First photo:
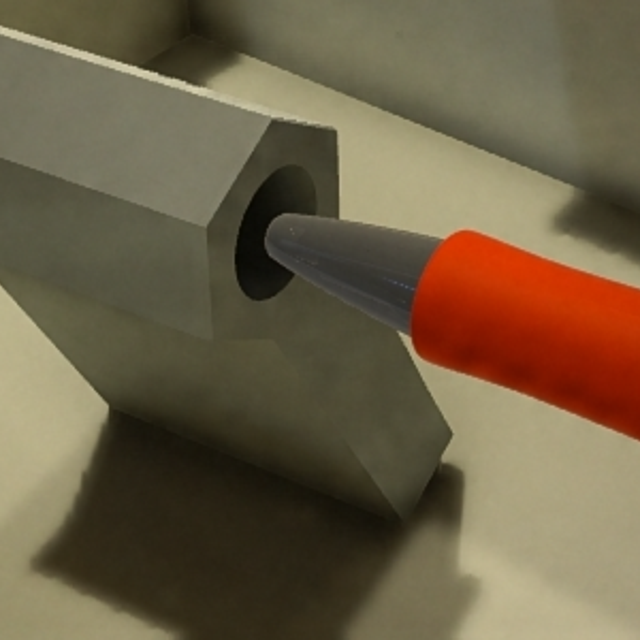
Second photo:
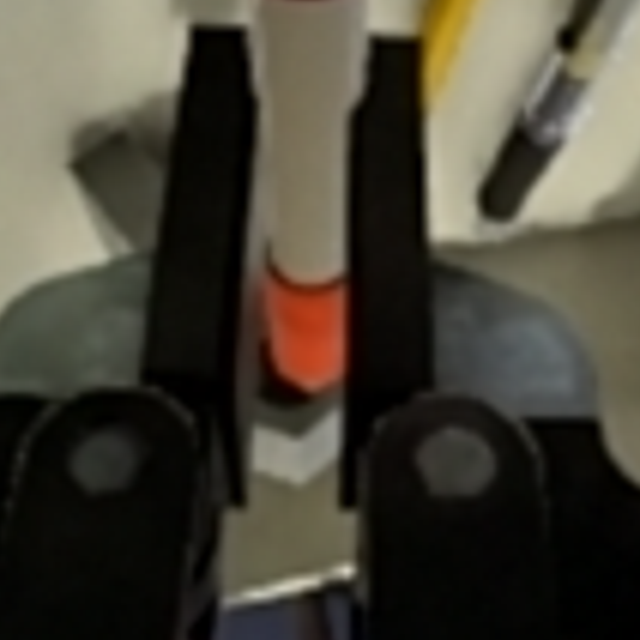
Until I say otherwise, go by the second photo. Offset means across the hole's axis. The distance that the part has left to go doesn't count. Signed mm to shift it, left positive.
4.3 mm

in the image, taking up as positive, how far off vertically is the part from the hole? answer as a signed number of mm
-2.0 mm
